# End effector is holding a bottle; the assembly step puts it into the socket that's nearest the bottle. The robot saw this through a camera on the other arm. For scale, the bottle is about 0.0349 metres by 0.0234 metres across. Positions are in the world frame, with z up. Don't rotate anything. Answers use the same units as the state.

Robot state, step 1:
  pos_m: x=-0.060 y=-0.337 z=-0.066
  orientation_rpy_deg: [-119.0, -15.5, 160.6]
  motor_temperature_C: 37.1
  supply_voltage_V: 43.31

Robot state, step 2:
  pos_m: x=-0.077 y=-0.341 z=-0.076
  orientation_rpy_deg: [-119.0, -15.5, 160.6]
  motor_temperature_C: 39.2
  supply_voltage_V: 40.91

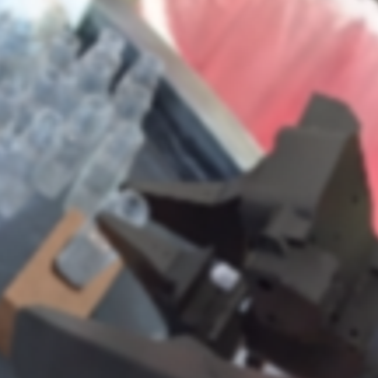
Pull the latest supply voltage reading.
40.91 V
